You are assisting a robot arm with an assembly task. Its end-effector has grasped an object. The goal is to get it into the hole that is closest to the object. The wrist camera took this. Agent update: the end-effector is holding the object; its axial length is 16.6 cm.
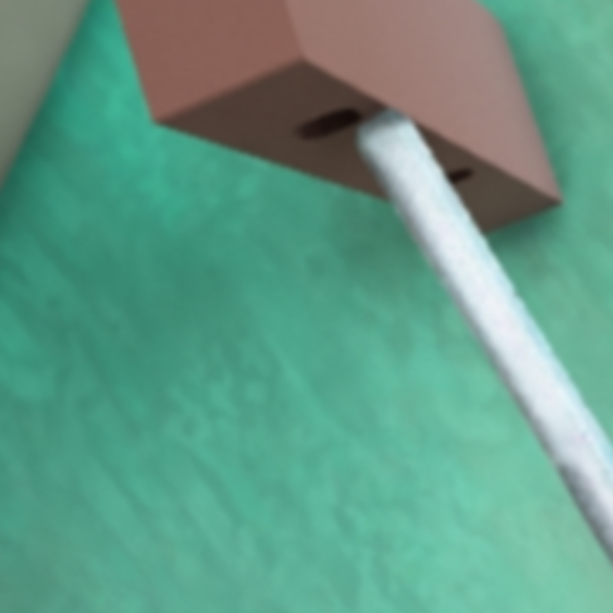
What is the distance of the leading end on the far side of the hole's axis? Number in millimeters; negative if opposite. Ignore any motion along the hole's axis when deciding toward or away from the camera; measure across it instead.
1.9
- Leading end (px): (378, 123)
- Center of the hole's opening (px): (328, 124)
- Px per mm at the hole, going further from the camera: 2.1
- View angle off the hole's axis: 70°
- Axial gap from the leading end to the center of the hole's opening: 1.5 mm
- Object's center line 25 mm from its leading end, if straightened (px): (423, 258)
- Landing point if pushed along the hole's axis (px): (375, 115)
